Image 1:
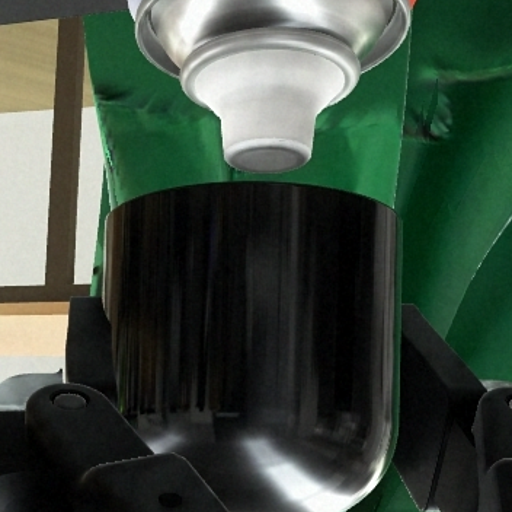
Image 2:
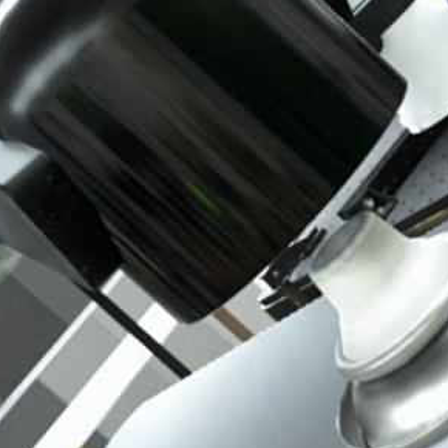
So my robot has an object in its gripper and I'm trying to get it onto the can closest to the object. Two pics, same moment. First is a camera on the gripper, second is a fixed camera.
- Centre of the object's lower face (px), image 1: [250, 229]
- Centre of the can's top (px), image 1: [267, 160]
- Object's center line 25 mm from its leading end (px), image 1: [246, 364]
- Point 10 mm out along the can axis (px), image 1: [266, 214]
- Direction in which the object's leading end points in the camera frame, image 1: [0.05, -0.99, 0.15]
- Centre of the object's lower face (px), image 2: [291, 199]
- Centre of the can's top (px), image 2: [337, 241]
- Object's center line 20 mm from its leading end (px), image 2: [200, 115]
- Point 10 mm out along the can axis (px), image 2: [295, 202]
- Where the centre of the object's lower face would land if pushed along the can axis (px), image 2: [342, 246]
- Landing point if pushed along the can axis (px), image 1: [251, 168]
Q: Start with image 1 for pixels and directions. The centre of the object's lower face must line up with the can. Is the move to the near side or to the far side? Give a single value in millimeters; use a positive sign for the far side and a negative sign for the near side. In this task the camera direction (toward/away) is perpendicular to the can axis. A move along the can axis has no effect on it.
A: -4
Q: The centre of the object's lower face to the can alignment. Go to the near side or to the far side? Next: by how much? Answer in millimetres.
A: 4 mm to the near side
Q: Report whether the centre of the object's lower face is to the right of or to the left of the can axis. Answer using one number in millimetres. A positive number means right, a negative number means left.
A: -3
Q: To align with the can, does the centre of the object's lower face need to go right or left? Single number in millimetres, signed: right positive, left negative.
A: 3
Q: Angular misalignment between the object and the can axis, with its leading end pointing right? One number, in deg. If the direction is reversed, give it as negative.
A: 0.5
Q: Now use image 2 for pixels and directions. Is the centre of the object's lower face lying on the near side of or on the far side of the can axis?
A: Near side
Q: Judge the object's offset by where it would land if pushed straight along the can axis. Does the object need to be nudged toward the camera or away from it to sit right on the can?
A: Away from it
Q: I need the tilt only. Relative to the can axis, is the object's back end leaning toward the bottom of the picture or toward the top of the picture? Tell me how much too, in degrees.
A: 0.4° down
